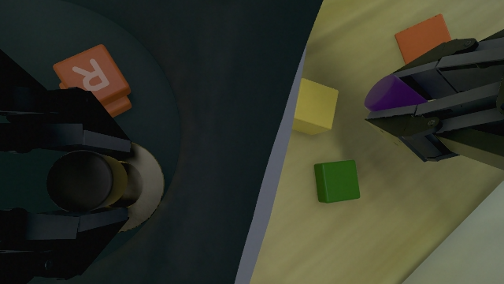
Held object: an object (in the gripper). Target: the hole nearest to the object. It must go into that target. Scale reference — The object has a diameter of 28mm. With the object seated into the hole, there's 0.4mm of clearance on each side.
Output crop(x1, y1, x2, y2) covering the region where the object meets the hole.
crop(30, 110, 180, 260)
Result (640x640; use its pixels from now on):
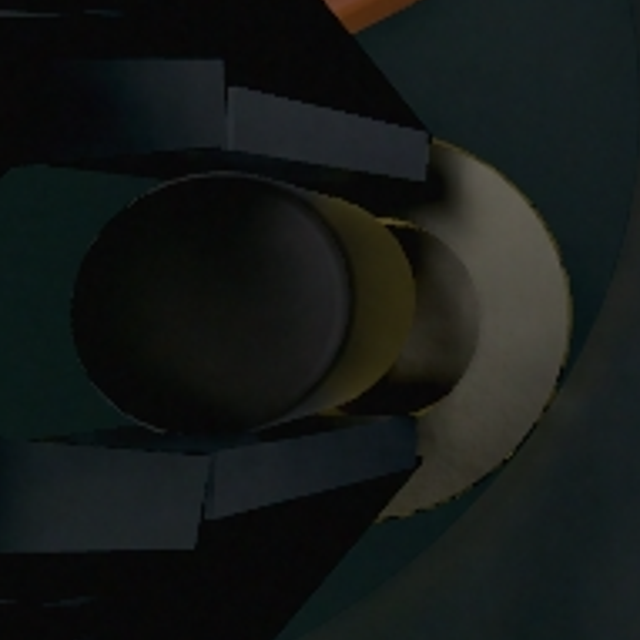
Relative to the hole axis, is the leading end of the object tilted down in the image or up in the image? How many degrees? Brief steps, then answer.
Leading end at (303,303)
30 mm back along its center line: (224,304)
If it were straight, that would be at (250,305)
The difference has a component of 1.2 px up in the image
At about 9.41 px/mm, that's 1.2 / 9.41 = 0.1 mm
Its rear end leans asin(0.1 / 30) = 0° that way
Final answer: 0°
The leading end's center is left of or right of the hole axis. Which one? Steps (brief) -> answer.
Leading end at (303,303), hole at (368,323)
Gap along the axis ≈ 8.2 mm
Pushed straight in, it lands at (314,302)
Its miss has a component of 55.2 px left
Scale that way ≈ 8.0 px/mm
Offset = 55.2 / 8.0 = 6.9 mm
Final answer: Left
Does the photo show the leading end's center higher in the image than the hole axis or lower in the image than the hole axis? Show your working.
Leading end at (303,303), hole at (368,323)
Gap along the axis ≈ 8.2 mm
Pushed straight in, it lands at (314,302)
Its miss has a component of 21.2 px up in the image
Scale that way ≈ 7.44 px/mm
Offset = 21.2 / 7.44 = 2.8 mm
Final answer: Higher
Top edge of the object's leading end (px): (309,196)
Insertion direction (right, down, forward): [-0.28, 0.11, 0.95]
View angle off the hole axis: 7°
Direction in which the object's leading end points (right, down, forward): [-0.19, 0.12, 0.97]
